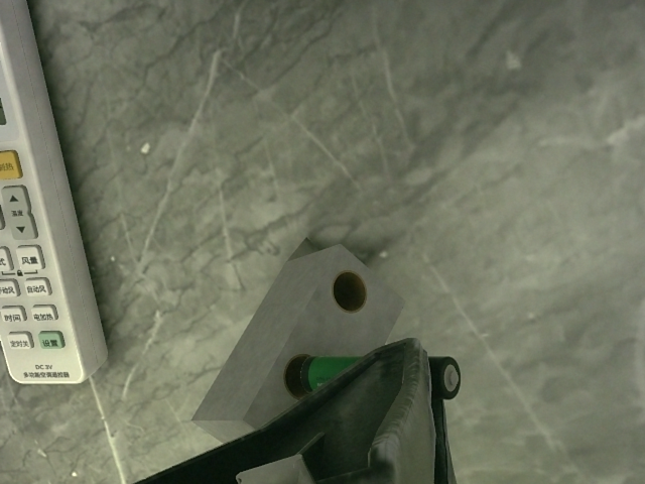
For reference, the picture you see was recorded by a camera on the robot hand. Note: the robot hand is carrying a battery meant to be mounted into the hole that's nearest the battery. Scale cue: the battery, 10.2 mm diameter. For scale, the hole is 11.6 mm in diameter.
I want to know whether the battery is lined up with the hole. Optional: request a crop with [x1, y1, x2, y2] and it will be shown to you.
[250, 320, 360, 430]
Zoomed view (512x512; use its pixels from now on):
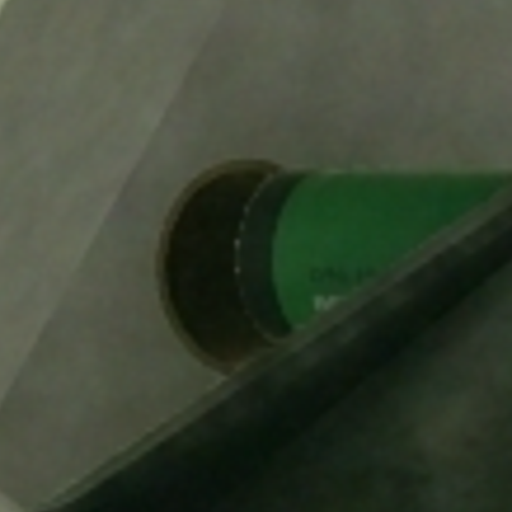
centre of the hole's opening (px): (250, 268)
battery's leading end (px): (285, 256)
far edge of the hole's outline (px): (333, 260)
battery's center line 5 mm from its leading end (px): (351, 258)
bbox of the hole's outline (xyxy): [165, 169, 333, 368]
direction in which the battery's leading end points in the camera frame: [-0.77, 0.09, 0.63]
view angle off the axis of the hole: 32 degrees
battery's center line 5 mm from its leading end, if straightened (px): (331, 252)
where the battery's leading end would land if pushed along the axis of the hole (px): (244, 260)
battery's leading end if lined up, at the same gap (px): (291, 264)
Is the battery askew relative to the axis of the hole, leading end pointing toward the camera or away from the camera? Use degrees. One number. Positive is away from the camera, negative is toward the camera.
-17
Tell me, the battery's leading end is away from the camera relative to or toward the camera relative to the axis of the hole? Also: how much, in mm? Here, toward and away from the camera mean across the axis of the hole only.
toward, 0.4 mm
